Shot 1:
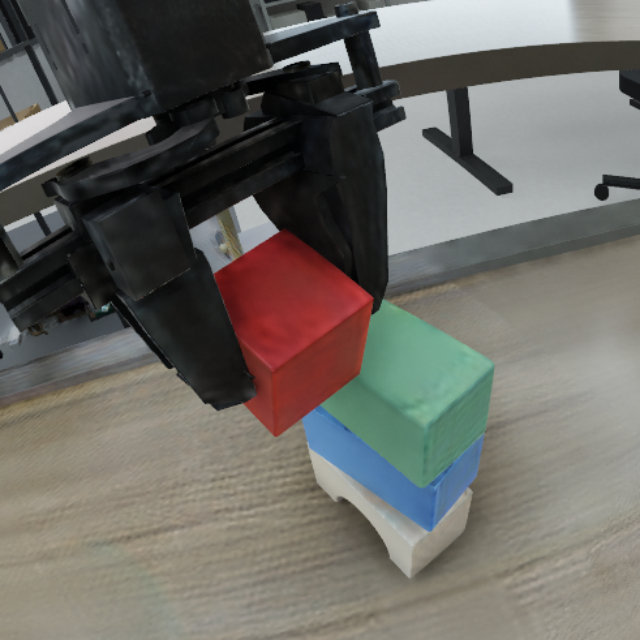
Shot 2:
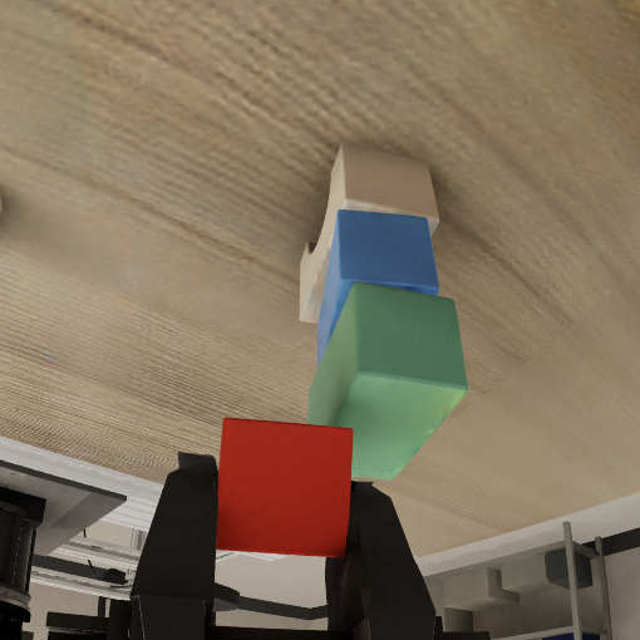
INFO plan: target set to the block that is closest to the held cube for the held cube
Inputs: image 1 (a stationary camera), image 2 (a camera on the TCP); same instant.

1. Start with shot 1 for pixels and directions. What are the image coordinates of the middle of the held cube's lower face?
(284, 367)
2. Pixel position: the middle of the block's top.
(382, 340)
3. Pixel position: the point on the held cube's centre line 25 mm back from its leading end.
(281, 305)
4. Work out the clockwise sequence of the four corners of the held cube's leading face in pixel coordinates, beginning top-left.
(204, 364), (288, 305), (363, 371), (277, 440)
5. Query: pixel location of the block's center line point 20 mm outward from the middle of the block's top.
(376, 282)
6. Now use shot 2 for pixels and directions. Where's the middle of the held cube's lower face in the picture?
(281, 434)
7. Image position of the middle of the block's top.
(379, 437)
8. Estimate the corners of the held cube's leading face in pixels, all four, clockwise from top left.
(223, 415), (353, 427), (328, 448), (220, 439)
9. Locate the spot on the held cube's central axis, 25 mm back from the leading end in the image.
(275, 534)
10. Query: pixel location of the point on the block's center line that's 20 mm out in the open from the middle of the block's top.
(381, 506)
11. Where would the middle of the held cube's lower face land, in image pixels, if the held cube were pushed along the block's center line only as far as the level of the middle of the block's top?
(282, 412)
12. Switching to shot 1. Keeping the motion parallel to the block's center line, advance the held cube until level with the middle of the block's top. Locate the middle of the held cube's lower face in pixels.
(288, 383)
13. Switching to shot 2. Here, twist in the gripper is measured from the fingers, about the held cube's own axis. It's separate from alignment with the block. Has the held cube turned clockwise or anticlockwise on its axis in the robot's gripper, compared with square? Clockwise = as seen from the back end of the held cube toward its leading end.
Anticlockwise
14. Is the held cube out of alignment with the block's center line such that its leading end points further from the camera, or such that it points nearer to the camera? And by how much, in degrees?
Nearer, 16°
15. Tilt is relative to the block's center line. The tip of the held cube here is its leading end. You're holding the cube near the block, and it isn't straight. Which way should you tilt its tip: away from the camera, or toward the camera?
away
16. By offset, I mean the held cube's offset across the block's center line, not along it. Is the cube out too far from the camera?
No
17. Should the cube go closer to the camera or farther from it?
Farther
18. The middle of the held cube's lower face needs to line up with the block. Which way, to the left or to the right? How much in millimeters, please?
Right, 25 mm
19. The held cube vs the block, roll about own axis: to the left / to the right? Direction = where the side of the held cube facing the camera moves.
Left
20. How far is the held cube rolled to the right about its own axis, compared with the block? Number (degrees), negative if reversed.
-2
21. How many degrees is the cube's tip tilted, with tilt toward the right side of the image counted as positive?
3°
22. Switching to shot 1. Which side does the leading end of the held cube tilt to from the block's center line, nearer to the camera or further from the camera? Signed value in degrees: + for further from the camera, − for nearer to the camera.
13
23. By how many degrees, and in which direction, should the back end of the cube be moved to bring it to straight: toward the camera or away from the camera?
13°, away from the camera
